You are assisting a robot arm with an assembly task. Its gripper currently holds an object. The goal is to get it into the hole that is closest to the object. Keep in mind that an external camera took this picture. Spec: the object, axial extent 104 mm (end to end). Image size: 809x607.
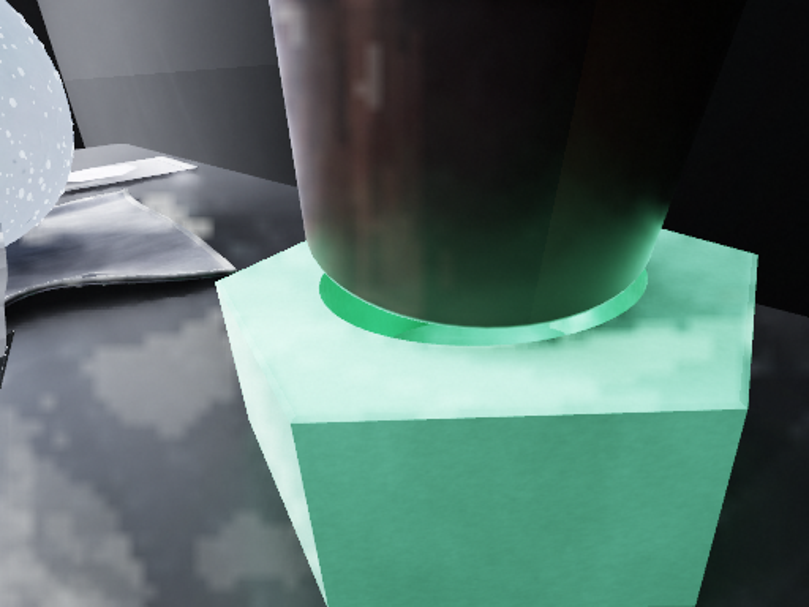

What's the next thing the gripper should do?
Tilt the object's rear end 5° left and 15° to the far side, pivoting on its lower end. Move the object 5.3 mm to the far side. Then slide it straight in.
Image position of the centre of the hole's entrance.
(477, 267)
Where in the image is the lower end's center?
(475, 218)
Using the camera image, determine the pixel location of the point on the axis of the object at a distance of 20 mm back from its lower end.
(483, 141)
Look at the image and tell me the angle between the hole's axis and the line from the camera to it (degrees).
68
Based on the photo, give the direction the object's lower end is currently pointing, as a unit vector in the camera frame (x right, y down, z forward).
[0.00, 0.76, 0.66]
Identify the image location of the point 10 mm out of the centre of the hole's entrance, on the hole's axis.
(477, 232)
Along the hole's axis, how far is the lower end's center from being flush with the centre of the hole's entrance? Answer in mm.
15.3 mm
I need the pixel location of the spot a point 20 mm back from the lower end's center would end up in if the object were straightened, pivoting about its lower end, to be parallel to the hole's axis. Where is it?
(474, 135)
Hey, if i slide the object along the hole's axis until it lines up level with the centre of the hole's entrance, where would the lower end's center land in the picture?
(476, 274)
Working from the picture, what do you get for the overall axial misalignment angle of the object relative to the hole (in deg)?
16
